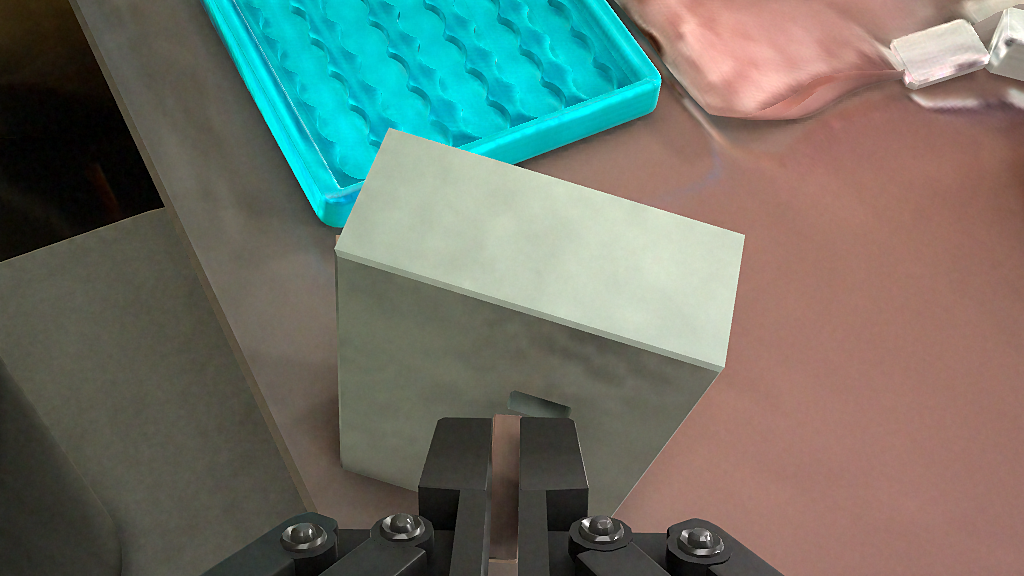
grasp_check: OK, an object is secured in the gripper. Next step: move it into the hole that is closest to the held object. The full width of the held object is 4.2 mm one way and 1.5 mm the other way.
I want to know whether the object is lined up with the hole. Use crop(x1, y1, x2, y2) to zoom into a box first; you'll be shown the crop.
crop(390, 306, 660, 576)
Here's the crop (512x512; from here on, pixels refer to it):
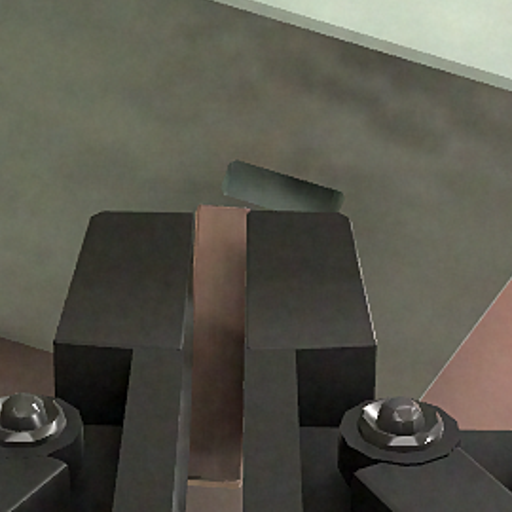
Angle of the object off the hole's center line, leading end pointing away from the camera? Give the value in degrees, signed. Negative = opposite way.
+3
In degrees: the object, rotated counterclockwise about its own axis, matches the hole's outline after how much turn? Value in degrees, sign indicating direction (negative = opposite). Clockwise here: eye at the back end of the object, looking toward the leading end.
-2
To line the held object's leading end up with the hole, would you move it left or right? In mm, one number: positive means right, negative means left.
+4
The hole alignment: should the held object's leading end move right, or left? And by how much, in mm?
Right, 4 mm
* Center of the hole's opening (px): (282, 193)
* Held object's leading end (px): (223, 209)
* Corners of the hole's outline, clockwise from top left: (231, 158), (347, 193), (331, 227), (219, 193)
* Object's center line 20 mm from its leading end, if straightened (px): (152, 456)
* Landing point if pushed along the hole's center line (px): (232, 181)
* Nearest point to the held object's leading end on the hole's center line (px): (274, 222)
